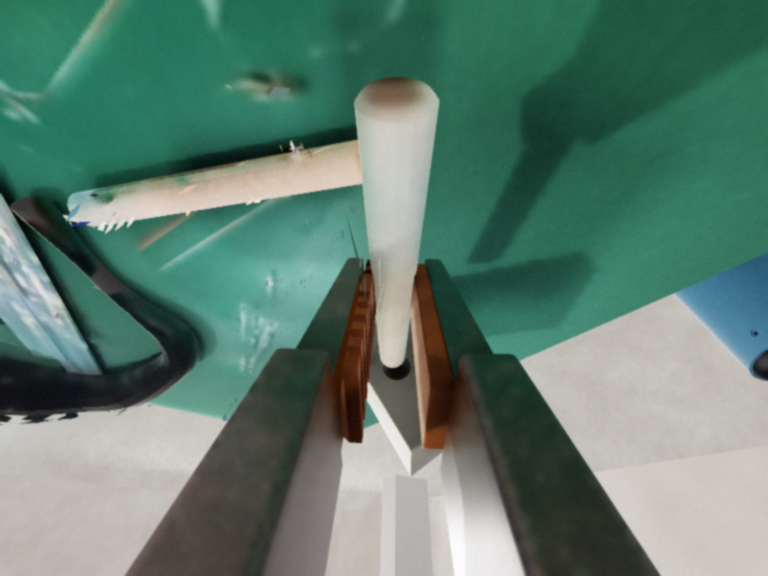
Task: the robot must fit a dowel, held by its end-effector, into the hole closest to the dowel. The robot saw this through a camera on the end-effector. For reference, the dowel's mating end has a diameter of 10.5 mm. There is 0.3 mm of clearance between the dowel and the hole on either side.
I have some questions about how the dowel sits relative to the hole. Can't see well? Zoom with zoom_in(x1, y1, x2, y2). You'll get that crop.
zoom_in(320, 270, 450, 400)
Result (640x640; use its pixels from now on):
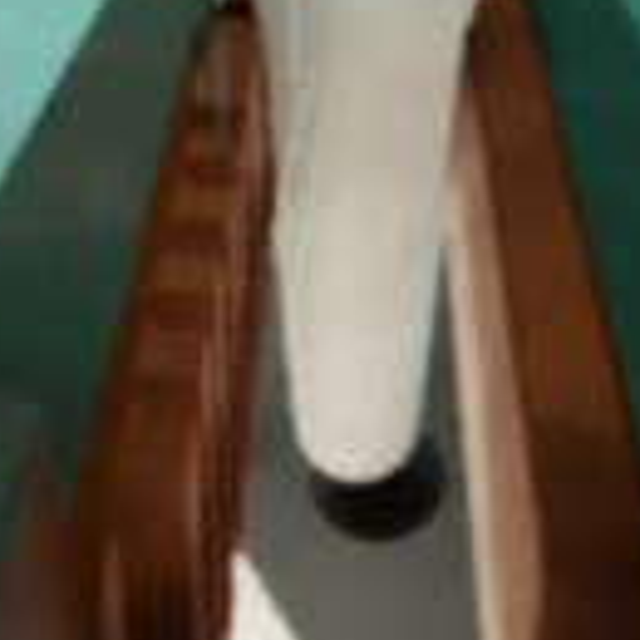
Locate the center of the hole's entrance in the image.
[378, 479]
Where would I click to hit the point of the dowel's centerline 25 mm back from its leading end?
[358, 306]
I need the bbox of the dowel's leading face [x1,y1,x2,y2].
[294, 364, 418, 485]
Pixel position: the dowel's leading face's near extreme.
[360, 485]
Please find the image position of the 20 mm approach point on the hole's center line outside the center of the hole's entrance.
[369, 357]
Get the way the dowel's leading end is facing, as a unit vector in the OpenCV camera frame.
[0.02, 0.54, 0.84]
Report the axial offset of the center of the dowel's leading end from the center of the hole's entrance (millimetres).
9.4
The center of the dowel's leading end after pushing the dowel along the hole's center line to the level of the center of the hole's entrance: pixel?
[361, 477]
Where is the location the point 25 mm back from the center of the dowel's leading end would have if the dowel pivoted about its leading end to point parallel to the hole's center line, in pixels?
[341, 245]
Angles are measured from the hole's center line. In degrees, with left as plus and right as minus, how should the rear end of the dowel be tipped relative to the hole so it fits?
+2°
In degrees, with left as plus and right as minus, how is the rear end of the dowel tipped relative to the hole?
-2°
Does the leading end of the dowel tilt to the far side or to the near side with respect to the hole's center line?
far side
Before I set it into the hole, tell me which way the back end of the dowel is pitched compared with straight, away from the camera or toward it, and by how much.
Toward the camera by 12°
